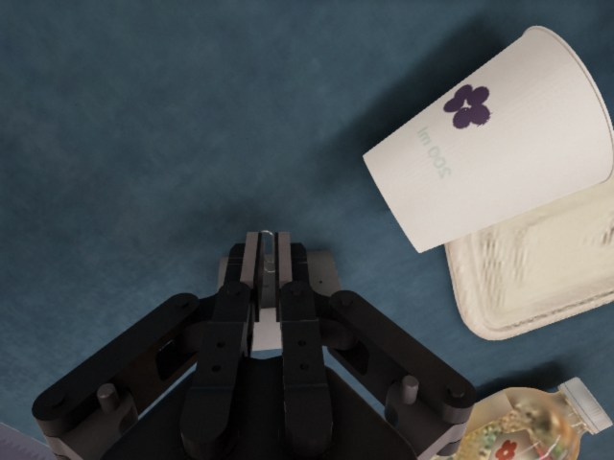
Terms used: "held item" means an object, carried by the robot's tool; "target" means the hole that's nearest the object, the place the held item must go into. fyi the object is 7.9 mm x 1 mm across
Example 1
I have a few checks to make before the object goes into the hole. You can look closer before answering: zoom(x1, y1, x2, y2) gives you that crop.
zoom(230, 210, 330, 310)
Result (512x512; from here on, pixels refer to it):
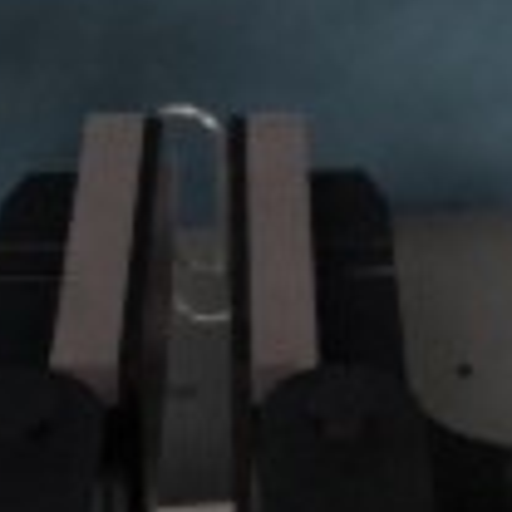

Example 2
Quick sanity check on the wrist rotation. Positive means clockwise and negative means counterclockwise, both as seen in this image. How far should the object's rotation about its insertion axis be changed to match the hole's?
-20°

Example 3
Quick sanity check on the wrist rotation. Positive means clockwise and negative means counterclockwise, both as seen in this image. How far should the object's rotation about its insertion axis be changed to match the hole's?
-20°

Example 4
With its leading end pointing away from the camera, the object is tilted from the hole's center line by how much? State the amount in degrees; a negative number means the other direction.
+11

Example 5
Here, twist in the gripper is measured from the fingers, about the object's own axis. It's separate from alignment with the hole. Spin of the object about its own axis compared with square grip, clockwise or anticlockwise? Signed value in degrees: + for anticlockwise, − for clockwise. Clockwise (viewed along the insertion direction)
-16
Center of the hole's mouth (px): (155,394)
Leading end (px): (202,318)
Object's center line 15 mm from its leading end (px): (197,212)
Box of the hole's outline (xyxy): [109, 384, 200, 404]

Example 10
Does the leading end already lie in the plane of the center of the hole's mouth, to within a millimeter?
No
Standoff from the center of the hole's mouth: 9.7 mm
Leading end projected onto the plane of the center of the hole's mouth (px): (206,394)
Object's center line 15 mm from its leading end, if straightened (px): (196,192)
